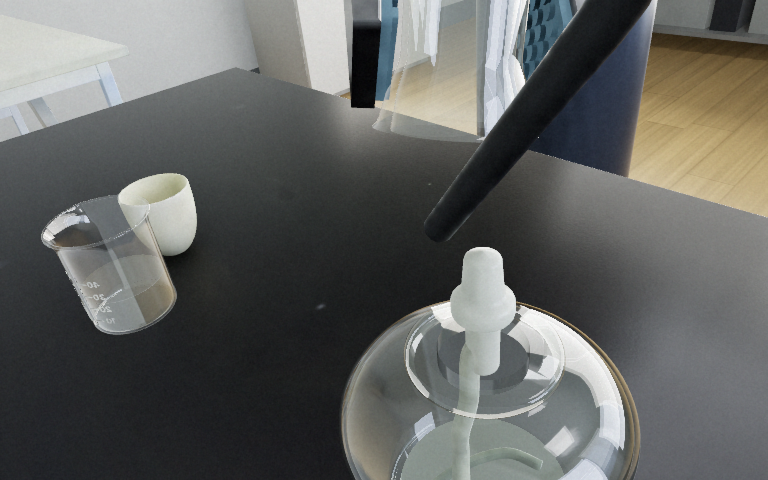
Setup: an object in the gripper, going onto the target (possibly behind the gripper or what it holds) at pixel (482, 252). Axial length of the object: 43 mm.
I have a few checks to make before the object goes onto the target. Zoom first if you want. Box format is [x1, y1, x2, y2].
[250, 0, 710, 460]
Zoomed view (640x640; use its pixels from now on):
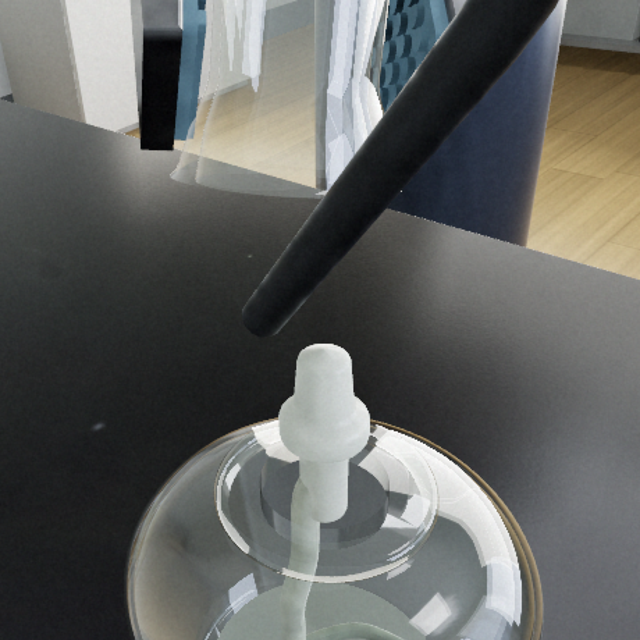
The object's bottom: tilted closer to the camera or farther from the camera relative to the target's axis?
Closer
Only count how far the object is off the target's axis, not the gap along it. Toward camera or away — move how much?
10 mm away from the camera.
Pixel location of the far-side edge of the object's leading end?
[283, 172]
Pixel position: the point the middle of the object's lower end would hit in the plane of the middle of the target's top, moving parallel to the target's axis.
[289, 383]
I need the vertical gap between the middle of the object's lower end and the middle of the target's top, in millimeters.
38 mm
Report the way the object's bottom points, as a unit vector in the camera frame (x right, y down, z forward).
[-0.05, 0.95, 0.31]
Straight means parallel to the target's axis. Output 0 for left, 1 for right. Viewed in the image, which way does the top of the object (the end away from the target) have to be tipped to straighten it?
0
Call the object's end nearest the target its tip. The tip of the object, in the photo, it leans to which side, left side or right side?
left
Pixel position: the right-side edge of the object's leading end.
[401, 192]
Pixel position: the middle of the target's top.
[323, 351]
